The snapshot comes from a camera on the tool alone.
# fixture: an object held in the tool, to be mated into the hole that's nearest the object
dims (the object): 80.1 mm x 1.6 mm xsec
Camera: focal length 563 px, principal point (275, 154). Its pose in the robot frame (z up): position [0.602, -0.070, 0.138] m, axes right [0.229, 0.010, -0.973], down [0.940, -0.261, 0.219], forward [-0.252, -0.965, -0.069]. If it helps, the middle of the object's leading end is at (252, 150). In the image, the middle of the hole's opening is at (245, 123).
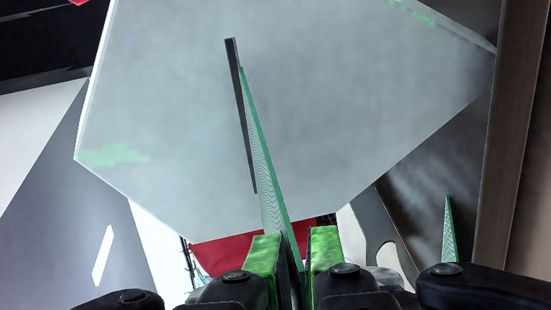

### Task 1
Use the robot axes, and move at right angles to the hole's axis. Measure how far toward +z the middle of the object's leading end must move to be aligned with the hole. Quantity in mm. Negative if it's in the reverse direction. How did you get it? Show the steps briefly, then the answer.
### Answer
Move to the right ≈ 0.1 mm, along [-0.03, 0.04, -1.00]
Move further from the camera ≈ -8.9 mm, along [0.61, -0.79, -0.05]
z: 0.1 × -1.0 + -8.9 × -0.05 = 0.3 mm
=> 0.3

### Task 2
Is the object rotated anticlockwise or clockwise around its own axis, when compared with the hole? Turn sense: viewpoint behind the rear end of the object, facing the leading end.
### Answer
clockwise

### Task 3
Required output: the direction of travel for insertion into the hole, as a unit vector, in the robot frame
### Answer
[-0.79, -0.61, 0.00]

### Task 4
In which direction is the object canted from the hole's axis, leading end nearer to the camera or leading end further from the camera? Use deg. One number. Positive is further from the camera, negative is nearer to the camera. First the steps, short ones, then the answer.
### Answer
If it were straight, the object would be seen about 37° from end-on
It's seen about 31° from end-on
Its rear end leans 37 - 31 = 6° nearer to the camera, so its leading end points further from the camera
=> 6

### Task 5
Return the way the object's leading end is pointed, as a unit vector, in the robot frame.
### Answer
[-0.73, -0.68, -0.01]

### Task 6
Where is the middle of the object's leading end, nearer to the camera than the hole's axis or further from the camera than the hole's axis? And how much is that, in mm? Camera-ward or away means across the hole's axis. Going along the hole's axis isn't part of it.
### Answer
further, 8.9 mm

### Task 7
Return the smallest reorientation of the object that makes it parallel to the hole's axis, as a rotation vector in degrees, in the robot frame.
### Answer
[0, 0, -5]

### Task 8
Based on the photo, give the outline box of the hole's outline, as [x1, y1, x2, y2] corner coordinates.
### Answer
[224, 36, 263, 194]

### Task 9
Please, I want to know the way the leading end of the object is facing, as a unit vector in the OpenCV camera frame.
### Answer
[-0.17, -0.51, 0.84]

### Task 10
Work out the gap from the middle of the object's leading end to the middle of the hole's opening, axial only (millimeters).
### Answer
8.9 mm

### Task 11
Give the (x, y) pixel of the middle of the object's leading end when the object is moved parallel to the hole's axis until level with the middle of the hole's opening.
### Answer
(249, 139)

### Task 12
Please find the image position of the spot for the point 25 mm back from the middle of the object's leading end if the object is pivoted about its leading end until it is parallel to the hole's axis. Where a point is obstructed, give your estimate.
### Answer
(262, 186)

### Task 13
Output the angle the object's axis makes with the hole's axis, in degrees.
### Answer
5 deg
